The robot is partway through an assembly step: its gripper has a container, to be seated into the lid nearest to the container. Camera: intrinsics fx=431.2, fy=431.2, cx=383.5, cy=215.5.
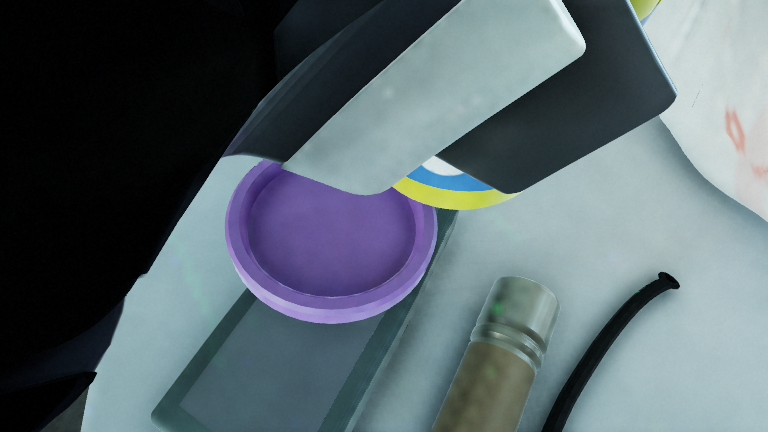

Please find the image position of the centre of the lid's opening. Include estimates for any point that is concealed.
(332, 213)
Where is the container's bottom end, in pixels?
(453, 135)
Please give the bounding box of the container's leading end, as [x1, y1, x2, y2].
[362, 72, 546, 212]
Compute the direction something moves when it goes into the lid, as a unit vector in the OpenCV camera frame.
[-0.07, 0.55, 0.83]
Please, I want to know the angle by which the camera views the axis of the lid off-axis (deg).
34°
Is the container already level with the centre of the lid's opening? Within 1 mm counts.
no
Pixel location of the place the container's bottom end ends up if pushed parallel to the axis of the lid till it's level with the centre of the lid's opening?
(434, 200)
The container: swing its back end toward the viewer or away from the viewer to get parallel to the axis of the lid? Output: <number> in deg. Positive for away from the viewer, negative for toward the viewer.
4
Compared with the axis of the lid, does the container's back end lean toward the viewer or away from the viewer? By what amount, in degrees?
toward, 4°
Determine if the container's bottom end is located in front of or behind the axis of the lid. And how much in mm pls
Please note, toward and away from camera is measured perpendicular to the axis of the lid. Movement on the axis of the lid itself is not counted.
behind, 7.9 mm
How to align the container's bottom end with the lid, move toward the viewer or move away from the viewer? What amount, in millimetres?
toward, 7.9 mm
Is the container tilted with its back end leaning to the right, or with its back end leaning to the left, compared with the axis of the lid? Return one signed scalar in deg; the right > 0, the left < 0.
-5
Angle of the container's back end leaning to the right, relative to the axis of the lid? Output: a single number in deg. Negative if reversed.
-5
